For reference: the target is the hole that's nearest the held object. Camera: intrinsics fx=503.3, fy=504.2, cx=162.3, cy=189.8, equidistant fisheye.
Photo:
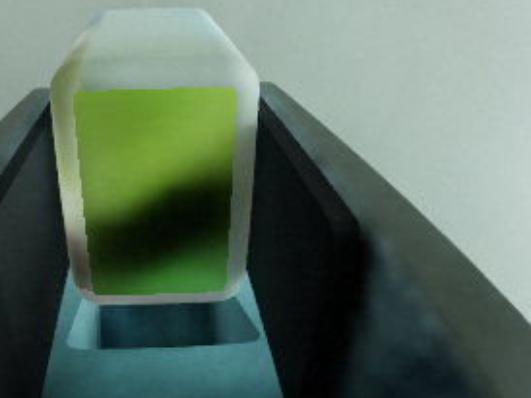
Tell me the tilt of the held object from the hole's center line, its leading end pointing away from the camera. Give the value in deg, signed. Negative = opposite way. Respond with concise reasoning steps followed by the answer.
If it were straight, the held object would be seen about 82° from end-on
It's seen about 58° from end-on
Its back end leans 82 - 58 = 24° closer to the camera, so its leading end points farther from the camera
Answer: 24

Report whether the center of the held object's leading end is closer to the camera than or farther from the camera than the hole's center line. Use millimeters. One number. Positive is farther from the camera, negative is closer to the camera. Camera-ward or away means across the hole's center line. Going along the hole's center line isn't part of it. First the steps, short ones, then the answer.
Leading end at (156, 222), hole at (158, 295)
Gap along the axis ≈ 17.6 mm
Pushed straight in, it lands at (158, 297)
Its miss has a component of 2.3 px closer to the camera
Scale that way ≈ 1.23 px/mm
Offset = 2.3 / 1.23 = 1.9 mm
Answer: -1.9

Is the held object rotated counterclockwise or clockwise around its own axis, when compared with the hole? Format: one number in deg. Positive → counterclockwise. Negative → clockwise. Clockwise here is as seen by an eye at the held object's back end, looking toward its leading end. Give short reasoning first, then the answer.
Across its leading end, its midline runs from (95, 224) to (217, 220)
Matched to the hole, that would run from (95, 224) to (217, 219)
So it's rolled about 1° clockwise
Answer: -1

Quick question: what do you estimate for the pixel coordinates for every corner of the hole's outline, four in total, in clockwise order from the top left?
(94, 266), (212, 262), (265, 341), (63, 349)

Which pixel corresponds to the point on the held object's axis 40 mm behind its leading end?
(152, 43)

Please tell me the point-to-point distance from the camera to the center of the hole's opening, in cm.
11.9 cm

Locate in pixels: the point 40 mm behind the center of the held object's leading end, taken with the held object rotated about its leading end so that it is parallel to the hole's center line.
(152, 44)
